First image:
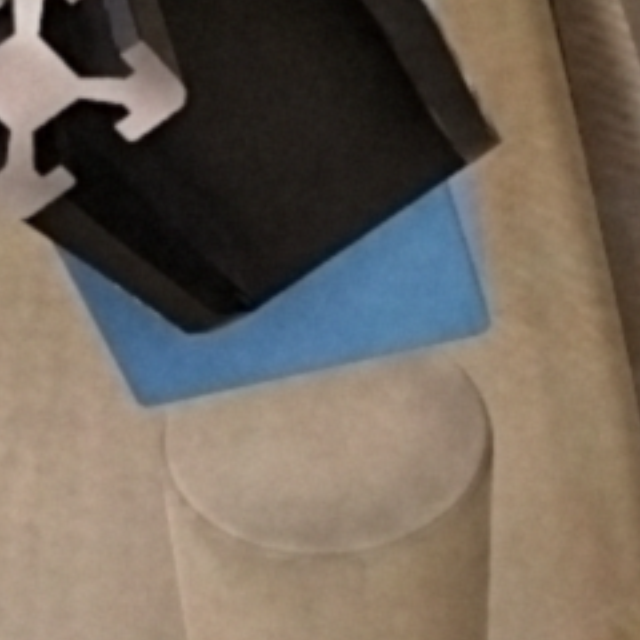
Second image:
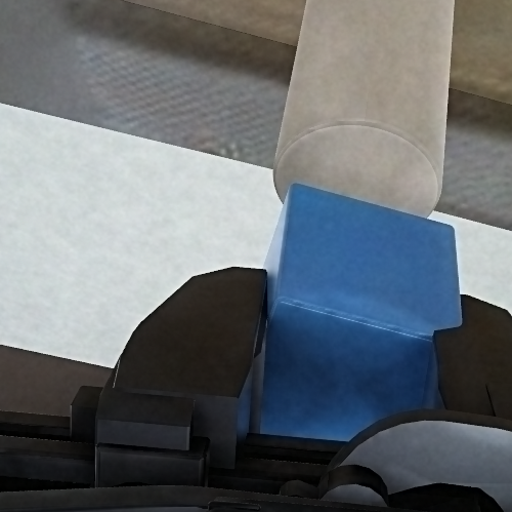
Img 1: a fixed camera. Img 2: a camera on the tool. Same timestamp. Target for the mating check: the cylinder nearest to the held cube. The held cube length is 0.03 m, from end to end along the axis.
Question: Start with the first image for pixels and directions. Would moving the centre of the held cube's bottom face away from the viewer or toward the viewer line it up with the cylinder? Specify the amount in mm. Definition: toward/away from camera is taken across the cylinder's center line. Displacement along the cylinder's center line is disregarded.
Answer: 0.5 mm toward
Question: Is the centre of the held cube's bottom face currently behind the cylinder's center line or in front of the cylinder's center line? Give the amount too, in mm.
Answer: 0.5 mm behind
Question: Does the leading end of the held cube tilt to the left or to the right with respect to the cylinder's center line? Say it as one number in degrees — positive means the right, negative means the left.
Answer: 14
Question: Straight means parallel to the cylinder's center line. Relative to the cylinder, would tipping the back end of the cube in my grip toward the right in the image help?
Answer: Yes
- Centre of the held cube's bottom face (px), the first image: (312, 258)
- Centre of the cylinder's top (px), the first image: (325, 428)
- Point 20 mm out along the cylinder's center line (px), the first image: (314, 257)
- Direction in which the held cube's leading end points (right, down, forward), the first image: [0.25, 0.65, 0.72]
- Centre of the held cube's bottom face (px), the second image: (347, 272)
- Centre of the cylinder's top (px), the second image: (355, 187)
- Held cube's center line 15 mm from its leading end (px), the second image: (344, 330)
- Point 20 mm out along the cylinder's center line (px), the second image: (344, 274)
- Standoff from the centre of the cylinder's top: 19.6 mm
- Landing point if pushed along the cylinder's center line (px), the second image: (358, 186)
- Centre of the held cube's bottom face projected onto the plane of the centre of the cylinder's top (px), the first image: (323, 425)
